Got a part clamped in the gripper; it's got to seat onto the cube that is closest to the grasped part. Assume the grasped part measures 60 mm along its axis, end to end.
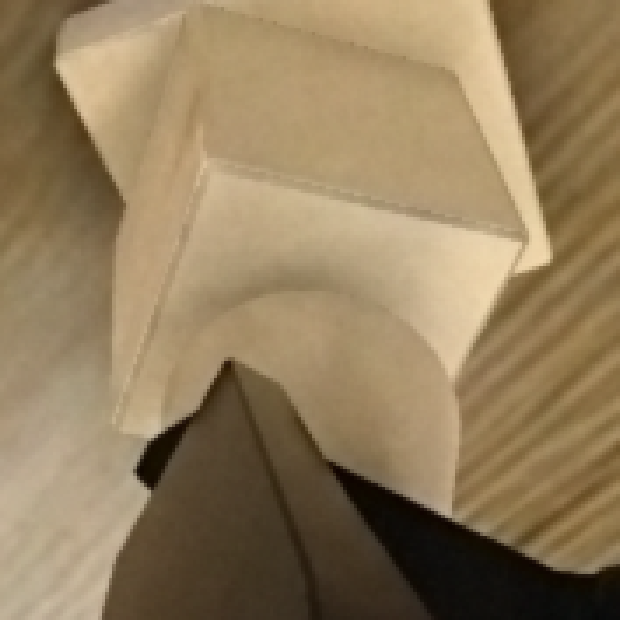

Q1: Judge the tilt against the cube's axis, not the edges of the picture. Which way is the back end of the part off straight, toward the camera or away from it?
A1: Toward the camera, by 19°.
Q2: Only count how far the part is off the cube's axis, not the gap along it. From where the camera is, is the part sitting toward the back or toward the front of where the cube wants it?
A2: back
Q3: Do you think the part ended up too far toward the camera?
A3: No
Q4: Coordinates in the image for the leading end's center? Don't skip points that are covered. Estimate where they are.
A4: [308, 427]
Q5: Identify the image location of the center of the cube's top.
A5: [313, 341]
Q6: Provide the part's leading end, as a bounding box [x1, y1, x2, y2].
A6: [161, 287, 459, 556]
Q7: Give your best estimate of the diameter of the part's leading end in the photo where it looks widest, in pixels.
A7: 298
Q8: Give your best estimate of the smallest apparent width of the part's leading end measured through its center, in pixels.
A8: 268
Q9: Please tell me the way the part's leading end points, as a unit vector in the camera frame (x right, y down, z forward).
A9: [0.06, -0.32, 0.95]
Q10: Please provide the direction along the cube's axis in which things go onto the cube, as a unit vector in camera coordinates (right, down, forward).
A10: [-0.08, -0.60, 0.80]
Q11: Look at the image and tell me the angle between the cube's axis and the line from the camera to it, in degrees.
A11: 41
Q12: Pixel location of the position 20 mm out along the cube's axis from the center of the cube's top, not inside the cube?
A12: [346, 517]
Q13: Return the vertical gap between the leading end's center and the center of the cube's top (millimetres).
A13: 9.4
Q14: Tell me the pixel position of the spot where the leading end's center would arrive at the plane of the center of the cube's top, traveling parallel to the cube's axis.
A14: [295, 351]
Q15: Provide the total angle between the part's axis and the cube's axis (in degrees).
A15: 20
